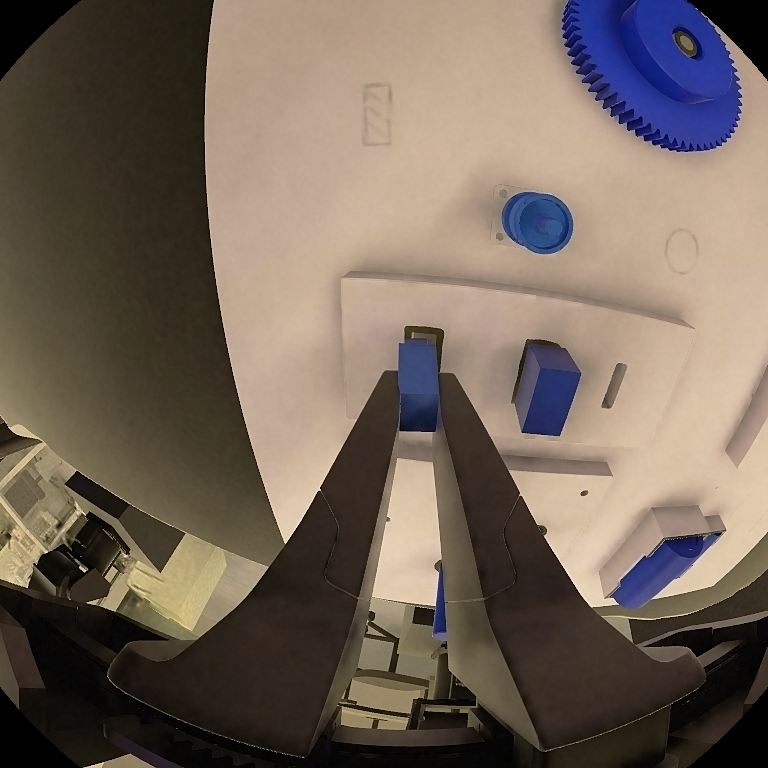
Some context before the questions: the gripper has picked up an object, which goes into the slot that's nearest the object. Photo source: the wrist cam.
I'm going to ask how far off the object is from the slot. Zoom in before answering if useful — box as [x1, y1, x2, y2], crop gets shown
[350, 260, 520, 430]
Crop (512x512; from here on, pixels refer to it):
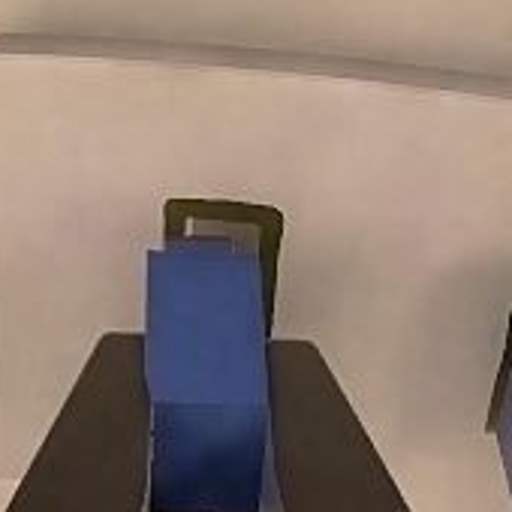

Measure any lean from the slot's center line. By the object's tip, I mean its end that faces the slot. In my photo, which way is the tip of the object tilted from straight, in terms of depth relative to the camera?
Away from the camera

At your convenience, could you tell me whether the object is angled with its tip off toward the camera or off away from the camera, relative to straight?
Away

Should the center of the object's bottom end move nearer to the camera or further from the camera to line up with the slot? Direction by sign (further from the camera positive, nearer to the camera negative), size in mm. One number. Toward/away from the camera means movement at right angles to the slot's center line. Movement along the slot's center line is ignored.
0.2

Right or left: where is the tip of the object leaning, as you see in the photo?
left

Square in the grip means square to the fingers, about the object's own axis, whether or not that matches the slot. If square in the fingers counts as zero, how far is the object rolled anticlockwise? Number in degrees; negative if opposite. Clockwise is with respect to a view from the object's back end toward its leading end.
1.6

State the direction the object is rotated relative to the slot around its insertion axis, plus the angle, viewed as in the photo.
counterclockwise, 2.5°

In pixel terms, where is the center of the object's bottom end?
[195, 324]

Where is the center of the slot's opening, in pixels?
[216, 309]

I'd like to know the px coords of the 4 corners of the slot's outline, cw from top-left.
[185, 216], [262, 224], [245, 395], [174, 387]

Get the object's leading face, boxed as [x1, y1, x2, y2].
[161, 234, 231, 407]

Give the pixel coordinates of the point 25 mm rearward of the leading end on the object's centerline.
[205, 451]

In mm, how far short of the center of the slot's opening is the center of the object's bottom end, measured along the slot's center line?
4.3 mm

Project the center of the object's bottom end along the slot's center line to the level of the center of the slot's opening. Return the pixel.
[199, 304]

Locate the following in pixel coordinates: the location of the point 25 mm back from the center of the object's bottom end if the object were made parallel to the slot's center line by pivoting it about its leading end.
[161, 478]
